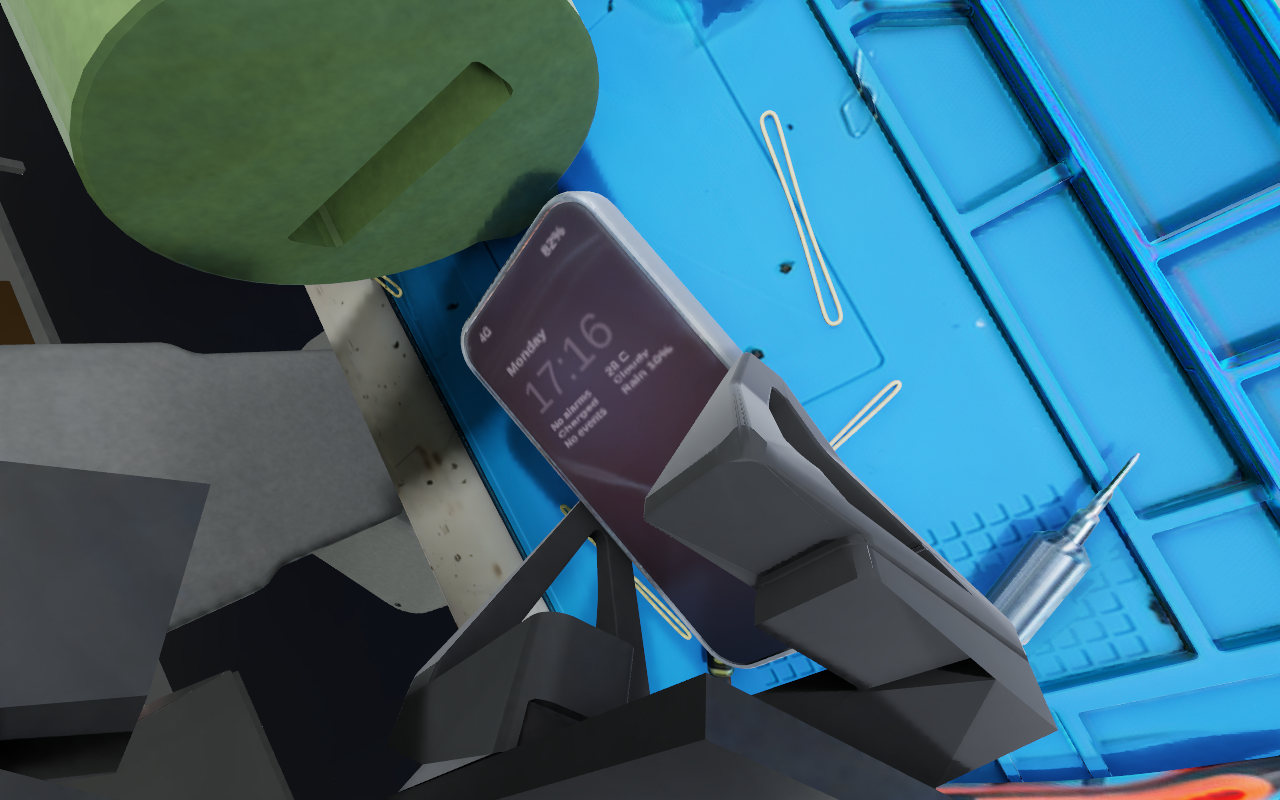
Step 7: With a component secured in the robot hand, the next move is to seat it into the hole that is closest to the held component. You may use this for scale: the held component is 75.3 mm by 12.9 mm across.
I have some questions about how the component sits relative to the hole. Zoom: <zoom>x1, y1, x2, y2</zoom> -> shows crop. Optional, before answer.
<zoom>30, 0, 770, 740</zoom>
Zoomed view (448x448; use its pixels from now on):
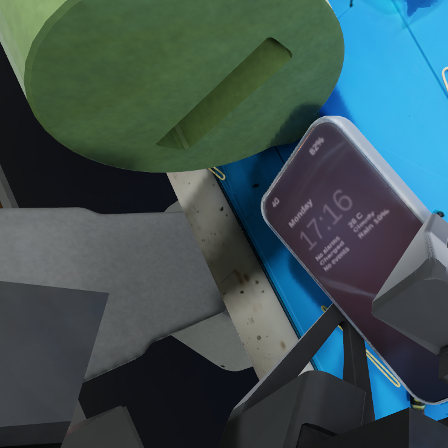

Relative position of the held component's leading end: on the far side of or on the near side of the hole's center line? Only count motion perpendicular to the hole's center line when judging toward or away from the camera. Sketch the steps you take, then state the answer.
Leading end at [291, 161], hole at [221, 102]
Gap along the axis ≈ 34.3 mm
Pushed straight in, it lands at [262, 104]
Its miss has a component of 16.5 px to the far side
Scale that way ≈ 1.24 px/mm
Offset = 16.5 / 1.24 = 13.3 mm
So: far side

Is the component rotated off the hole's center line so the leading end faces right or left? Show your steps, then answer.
Leading end at [291, 161]
50 mm back along its center line: [353, 234]
If it were straight, that would be at [334, 247]
The difference has a component of 23.0 px right
At about 1.95 px/mm, that's 23.0 / 1.95 = 11.8 mm
Its rear end leans asin(11.8 / 50) = 14° that way, so its leading end points left
So: left

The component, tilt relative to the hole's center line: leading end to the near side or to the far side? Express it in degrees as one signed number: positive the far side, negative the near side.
2

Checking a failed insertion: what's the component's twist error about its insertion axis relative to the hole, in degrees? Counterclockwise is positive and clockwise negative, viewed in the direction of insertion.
13°

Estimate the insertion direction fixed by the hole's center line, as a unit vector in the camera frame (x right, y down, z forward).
[-0.45, -0.89, 0.05]

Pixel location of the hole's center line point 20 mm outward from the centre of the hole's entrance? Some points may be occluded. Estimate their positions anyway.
[240, 139]

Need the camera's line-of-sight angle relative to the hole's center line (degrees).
56
